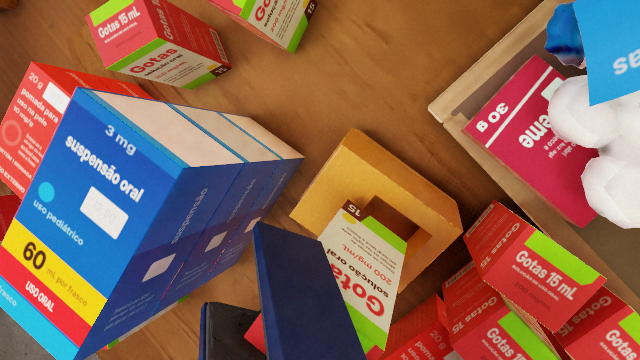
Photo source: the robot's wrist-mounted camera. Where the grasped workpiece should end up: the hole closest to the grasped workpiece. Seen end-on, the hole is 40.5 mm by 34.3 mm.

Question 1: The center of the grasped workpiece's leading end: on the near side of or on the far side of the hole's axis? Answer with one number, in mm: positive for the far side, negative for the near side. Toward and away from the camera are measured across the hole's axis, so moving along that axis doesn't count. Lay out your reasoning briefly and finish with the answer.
Leading end at [360, 242], hole at [385, 235]
Gap along the axis ≈ 15.9 mm
Pushed straight in, it lands at [363, 228]
Its miss has a component of 2.6 px to the near side
Scale that way ≈ 1.49 px/mm
Offset = 2.6 / 1.49 = 1.7 mm
Answer: -1.7
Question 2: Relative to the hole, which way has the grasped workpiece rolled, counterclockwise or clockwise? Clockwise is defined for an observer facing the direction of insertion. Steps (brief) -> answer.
Across its leading end, its midline runs from [331, 220] to [389, 264]
Matched to the hole, that would run from [332, 219] to [388, 265]
So it's rolled about 2° counterclockwise
Answer: Counterclockwise
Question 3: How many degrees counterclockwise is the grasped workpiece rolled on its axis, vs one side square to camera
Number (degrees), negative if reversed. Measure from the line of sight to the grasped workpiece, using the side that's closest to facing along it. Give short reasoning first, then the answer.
Across its leading end, its midline runs from [331, 220] to [389, 264]
Square to the camera, that would run from [328, 225] to [392, 259]
So it's rolled about 11° clockwise
Answer: -11
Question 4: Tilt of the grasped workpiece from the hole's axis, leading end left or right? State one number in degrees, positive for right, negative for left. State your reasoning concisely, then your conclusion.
Leading end at [360, 242]
30 mm back along its center line: [347, 267]
If it were straight, that would be at [352, 274]
The difference has a component of 5.7 px left
At about 2.1 px/mm, that's 5.7 / 2.1 = 2.7 mm
Its tail end leans asin(2.7 / 30) = 5° that way, so its leading end points right
Answer: 5
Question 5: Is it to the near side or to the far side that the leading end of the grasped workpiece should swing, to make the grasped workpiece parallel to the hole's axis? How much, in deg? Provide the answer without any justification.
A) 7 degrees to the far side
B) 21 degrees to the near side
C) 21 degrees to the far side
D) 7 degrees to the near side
D
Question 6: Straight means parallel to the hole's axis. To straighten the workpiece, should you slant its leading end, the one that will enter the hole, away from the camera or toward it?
toward
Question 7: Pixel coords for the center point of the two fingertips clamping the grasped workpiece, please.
[260, 277]
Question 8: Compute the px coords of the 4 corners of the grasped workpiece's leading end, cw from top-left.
[348, 198], [407, 243], [371, 284], [315, 241]
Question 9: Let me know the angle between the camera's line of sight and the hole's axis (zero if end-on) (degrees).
30 degrees
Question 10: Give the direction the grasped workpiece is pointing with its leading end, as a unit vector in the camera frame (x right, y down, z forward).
[0.29, -0.25, 0.92]
